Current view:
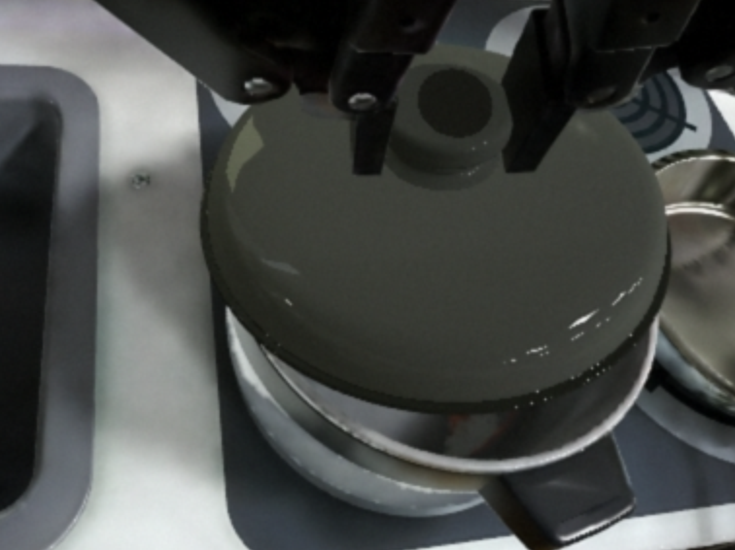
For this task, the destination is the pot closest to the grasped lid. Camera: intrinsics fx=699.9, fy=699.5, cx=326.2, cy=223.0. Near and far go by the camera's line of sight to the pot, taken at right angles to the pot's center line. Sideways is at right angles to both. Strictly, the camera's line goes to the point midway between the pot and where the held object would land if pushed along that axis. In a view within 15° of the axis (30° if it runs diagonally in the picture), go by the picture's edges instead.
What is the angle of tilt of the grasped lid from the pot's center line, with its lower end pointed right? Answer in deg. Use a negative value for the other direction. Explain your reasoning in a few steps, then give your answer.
Lower end at (429, 206)
30 mm back along its center line: (443, 119)
If it were straight, that would be at (468, 132)
The difference has a component of 28.4 px left
At about 4.3 px/mm, that's 28.4 / 4.3 = 6.6 mm
Its top leans asin(6.6 / 30) = 13° that way, so its lower end points right
=> 13

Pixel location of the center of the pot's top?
(451, 246)

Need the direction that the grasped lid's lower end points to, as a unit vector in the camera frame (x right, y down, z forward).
[0.00, 0.66, 0.75]

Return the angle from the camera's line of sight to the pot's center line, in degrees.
38

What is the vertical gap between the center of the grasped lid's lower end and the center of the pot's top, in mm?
14.1

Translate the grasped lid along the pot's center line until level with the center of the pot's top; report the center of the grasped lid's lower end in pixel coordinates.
(414, 235)
